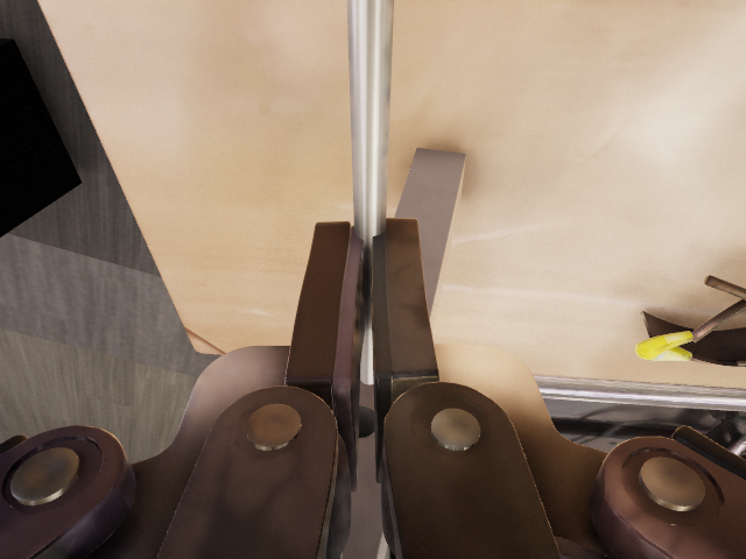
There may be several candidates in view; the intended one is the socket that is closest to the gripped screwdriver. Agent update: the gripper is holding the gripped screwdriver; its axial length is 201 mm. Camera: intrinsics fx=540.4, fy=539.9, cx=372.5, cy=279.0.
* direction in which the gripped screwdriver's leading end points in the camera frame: [0.02, 0.70, 0.71]
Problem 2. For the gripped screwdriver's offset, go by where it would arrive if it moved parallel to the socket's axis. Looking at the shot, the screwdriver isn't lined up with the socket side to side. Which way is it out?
Right
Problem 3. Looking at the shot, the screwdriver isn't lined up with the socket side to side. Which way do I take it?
Left
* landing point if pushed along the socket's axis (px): [372, 420]
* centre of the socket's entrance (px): [360, 421]
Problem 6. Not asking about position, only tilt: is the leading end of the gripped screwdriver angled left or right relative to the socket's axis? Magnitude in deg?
1° left
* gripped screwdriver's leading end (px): [369, 377]
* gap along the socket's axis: 20 mm
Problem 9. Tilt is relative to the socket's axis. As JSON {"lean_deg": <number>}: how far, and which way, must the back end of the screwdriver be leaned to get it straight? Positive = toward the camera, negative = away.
{"lean_deg": 3}
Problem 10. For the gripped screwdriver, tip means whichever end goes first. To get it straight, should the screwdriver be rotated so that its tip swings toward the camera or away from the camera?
Away from the camera
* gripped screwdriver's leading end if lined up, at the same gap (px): [356, 377]
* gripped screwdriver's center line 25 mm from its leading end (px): [366, 294]
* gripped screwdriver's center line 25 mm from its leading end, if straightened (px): [365, 301]
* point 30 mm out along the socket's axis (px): [353, 349]
